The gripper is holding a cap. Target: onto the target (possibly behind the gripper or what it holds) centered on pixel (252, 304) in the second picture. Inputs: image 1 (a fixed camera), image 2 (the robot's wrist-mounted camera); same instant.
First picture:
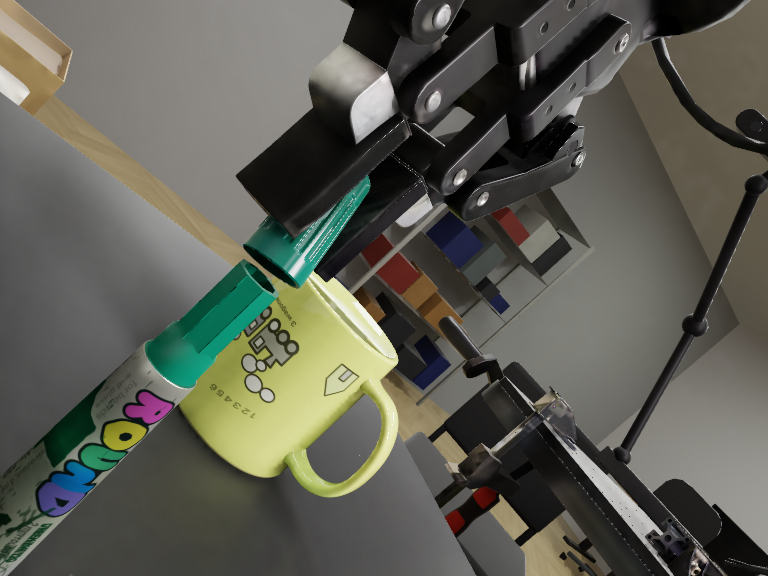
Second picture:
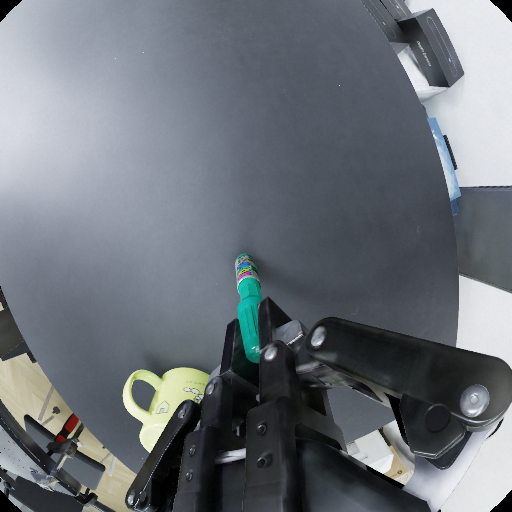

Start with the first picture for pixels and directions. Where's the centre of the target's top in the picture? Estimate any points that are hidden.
(260, 278)
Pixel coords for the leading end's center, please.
(271, 267)
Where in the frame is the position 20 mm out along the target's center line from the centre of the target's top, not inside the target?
(319, 221)
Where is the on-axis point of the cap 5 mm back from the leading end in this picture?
(283, 251)
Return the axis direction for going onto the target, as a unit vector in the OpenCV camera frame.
[-0.73, 0.68, 0.10]
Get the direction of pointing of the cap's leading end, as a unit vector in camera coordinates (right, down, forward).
[-0.57, 0.79, -0.23]
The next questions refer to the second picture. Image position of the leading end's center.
(252, 308)
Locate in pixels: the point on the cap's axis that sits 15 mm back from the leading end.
(256, 328)
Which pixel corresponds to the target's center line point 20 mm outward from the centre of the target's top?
(254, 320)
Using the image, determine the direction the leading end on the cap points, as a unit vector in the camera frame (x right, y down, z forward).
[-0.15, -0.53, 0.84]
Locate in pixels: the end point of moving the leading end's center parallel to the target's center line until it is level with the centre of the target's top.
(252, 305)
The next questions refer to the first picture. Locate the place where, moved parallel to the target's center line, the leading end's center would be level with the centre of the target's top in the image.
(260, 278)
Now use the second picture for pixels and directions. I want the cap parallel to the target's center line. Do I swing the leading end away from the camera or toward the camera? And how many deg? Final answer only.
22.2° away
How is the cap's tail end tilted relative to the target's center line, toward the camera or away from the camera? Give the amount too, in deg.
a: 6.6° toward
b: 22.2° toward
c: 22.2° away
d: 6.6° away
c
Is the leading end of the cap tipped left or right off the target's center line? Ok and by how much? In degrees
1.0° left
